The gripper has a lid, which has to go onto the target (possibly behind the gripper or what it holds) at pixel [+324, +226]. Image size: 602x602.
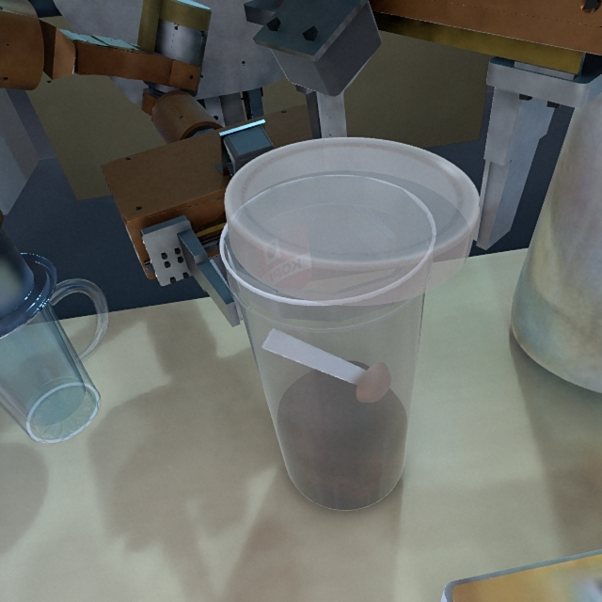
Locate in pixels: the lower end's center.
x=348, y=226

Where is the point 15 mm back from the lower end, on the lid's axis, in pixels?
x=349, y=193

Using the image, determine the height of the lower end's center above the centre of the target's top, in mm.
8.3 mm

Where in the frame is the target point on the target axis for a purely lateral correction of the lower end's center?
x=323, y=210

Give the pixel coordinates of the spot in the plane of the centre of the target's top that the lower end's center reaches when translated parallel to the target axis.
x=349, y=242

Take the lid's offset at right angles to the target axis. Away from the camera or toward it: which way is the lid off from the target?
toward

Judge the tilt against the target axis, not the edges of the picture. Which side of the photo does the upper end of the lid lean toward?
The right.

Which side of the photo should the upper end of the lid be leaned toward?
The left.

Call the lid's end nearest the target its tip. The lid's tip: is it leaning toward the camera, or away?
toward

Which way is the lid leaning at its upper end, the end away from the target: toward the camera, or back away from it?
Back away from it
